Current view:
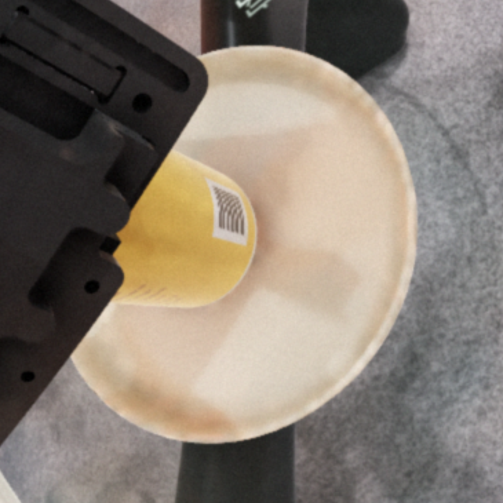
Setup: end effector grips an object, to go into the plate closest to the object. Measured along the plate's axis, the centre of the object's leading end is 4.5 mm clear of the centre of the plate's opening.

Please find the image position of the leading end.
[193, 237]

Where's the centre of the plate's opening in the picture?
[200, 234]

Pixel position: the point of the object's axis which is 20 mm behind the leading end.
[170, 232]

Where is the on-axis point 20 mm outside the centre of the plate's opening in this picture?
[176, 226]

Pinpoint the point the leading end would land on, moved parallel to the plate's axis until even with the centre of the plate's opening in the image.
[198, 239]

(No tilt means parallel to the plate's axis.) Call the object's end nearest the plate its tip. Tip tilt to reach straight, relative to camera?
5° toward the camera.

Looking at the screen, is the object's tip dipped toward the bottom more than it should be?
No

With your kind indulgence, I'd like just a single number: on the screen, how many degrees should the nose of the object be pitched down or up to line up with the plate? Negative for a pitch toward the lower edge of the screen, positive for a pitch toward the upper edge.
-2°
